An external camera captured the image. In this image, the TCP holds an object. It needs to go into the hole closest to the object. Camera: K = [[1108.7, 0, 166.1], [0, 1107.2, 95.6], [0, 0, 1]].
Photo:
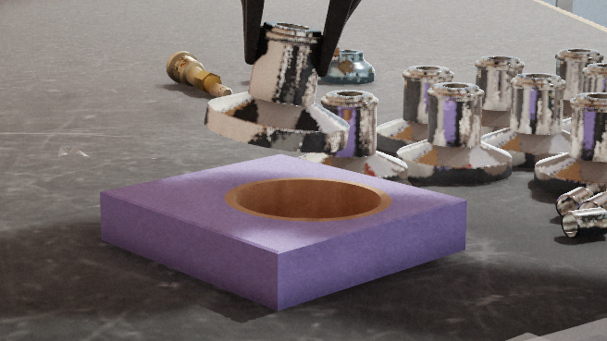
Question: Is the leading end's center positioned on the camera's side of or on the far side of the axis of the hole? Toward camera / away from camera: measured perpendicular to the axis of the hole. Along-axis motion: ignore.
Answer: far side
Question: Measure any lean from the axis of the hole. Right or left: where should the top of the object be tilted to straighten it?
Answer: left
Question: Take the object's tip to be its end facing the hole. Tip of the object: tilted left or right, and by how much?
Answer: Left by 9°
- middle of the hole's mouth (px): [307, 197]
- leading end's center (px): [274, 133]
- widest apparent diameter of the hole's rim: 147 px
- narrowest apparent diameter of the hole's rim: 39 px
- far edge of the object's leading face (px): [275, 119]
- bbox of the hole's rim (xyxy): [234, 179, 381, 218]
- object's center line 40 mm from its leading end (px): [291, 33]
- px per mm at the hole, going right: 2.6
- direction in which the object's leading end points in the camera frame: [-0.15, 0.97, 0.19]
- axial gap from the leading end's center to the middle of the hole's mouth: 24.9 mm
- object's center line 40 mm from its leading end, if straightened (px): [275, 32]
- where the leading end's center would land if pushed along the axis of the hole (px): [274, 194]
